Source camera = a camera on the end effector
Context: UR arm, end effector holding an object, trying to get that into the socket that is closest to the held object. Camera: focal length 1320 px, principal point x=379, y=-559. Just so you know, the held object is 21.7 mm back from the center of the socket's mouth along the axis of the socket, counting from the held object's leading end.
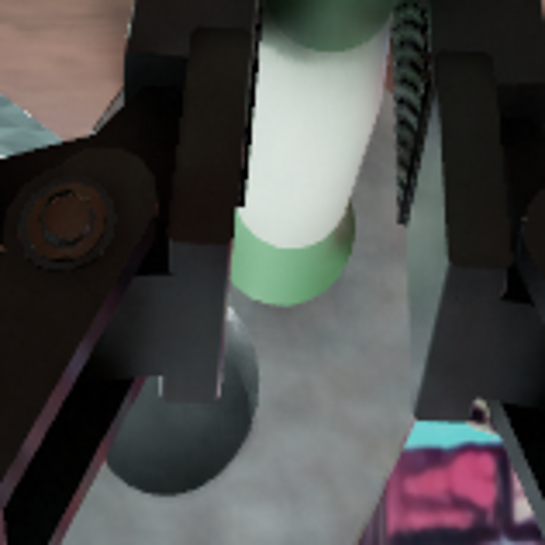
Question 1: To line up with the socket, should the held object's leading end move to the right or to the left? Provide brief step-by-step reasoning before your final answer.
Leading end at x=282, y=232, socket at x=173, y=387
Gap along the axis ≈ 21.7 mm
Pushed straight in, it lands at x=274, y=275
Its miss has a component of 93.0 px to the right
Scale that way ≈ 8.76 px/mm
Offset = 93.0 / 8.76 = 10.6 mm
So: left
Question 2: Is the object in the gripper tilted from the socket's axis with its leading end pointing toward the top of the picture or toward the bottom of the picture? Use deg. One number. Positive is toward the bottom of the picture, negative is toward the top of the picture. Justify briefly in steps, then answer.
Leading end at x=282, y=232
30 mm back along its center line: x=307, y=99
If it were straight, that would be at x=297, y=152
The difference has a component of 54.4 px toward the top of the picture
At about 12.05 px/mm, that's 54.4 / 12.05 = 4.5 mm
Its tail end leans asin(4.5 / 30) = 9° that way, so its leading end points toward the bottom of the picture
So: 9
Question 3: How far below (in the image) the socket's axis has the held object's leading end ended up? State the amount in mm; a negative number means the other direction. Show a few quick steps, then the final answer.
Leading end at x=282, y=232, socket at x=173, y=387
Gap along the axis ≈ 21.7 mm
Pushed straight in, it lands at x=274, y=275
Its miss has a component of 114.0 px toward the top of the picture
Scale that way ≈ 10.43 px/mm
Offset = 114.0 / 10.43 = 10.9 mm
So: -10.9
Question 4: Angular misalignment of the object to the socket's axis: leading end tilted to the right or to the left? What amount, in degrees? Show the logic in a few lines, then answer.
Leading end at x=282, y=232
30 mm back along its center line: x=307, y=99
If it were straight, that would be at x=297, y=152
The difference has a component of 8.4 px to the right
At about 11.08 px/mm, that's 8.4 / 11.08 = 0.8 mm
Its tail end leans asin(0.8 / 30) = 2° that way, so its leading end points to the left
So: 2° left
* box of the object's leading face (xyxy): [212, 159, 351, 310]
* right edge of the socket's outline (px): x=259, y=388
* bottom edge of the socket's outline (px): x=164, y=496
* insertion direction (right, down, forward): [-0.10, 0.67, 0.73]
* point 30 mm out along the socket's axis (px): x=168, y=340
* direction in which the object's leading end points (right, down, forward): [-0.12, 0.77, 0.62]
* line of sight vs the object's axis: 21°
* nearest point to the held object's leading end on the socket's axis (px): x=170, y=355
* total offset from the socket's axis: 15.2 mm
